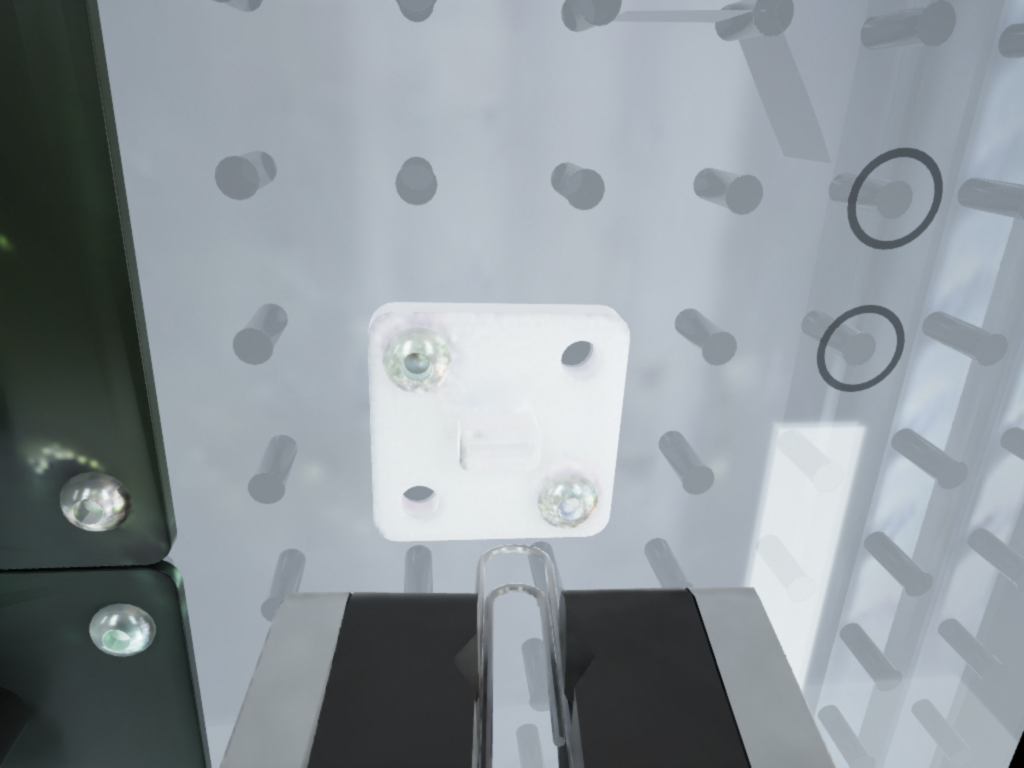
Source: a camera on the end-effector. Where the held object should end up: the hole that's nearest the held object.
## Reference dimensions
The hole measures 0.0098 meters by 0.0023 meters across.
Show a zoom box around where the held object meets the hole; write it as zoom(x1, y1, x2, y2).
zoom(280, 228, 820, 768)
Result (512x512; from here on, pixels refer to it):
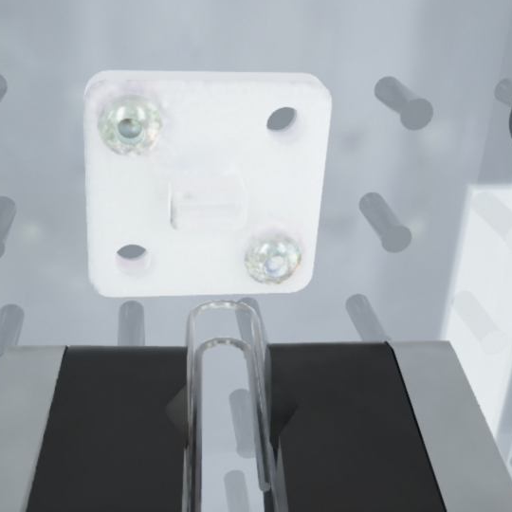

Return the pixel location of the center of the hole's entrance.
(209, 211)

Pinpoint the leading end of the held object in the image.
(221, 301)

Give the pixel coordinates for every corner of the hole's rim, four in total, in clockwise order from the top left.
(179, 205), (239, 204), (239, 217), (178, 217)

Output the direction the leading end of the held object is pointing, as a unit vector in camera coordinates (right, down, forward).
[-0.02, -0.27, 0.96]

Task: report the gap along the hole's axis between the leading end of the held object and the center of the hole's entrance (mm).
33

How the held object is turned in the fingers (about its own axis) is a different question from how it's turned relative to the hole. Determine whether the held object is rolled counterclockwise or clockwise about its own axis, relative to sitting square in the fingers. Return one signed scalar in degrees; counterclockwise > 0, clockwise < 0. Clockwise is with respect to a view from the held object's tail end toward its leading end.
0

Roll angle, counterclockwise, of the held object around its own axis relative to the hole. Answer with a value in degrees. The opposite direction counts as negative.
2

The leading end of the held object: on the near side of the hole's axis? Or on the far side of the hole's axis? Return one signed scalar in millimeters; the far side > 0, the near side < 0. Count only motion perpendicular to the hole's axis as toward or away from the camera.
-6

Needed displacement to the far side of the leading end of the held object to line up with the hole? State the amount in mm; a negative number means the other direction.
6

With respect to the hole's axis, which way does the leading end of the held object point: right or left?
Right

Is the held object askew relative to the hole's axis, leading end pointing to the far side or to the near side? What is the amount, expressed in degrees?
7° to the far side
